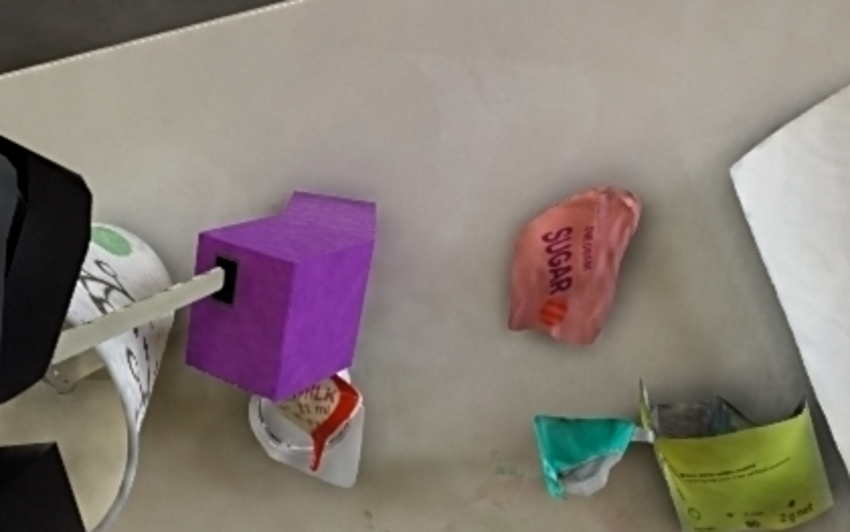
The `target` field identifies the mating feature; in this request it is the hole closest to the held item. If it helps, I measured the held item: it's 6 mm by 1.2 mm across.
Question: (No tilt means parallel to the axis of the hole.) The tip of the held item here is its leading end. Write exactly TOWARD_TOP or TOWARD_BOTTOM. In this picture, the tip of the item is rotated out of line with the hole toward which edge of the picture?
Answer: TOWARD_TOP

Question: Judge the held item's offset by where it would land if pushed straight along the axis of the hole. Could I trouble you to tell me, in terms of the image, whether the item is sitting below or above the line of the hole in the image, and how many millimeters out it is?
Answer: Above, 1.1 mm

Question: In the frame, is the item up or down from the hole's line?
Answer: It's up from the line in the frame.

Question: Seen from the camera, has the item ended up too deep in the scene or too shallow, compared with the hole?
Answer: Too shallow

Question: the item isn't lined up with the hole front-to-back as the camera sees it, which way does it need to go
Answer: back, away from the camera

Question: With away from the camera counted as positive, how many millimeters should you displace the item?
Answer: 4.4 mm

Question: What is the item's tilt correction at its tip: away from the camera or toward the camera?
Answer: The tip needs 2° toward the camera.
